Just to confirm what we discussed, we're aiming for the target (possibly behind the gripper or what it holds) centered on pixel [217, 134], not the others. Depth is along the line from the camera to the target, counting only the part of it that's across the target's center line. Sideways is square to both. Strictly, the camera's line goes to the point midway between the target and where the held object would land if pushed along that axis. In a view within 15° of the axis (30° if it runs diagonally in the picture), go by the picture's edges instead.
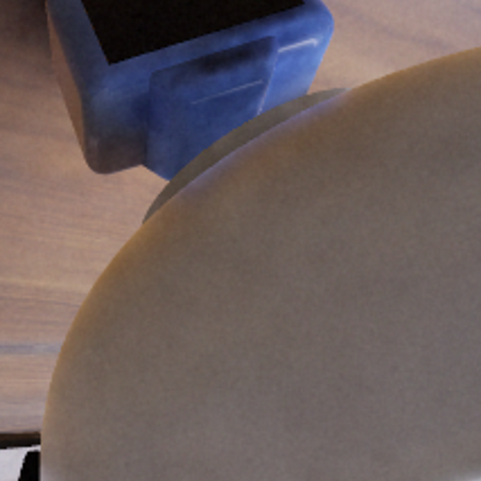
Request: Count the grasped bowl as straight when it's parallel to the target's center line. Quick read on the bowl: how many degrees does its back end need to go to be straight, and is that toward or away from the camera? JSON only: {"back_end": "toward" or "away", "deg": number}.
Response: {"back_end": "toward", "deg": 7}

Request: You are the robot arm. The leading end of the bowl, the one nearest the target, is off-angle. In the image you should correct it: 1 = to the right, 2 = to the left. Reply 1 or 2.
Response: 1

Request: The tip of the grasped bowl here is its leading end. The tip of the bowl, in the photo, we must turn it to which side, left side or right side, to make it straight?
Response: right

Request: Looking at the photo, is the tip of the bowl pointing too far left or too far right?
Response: It's pointing too far left.

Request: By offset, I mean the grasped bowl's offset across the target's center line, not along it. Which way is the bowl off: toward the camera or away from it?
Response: Toward the camera, 5.0 mm.

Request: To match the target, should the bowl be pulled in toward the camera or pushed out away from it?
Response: Pushed out

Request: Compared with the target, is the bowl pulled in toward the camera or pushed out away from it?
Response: Pulled in
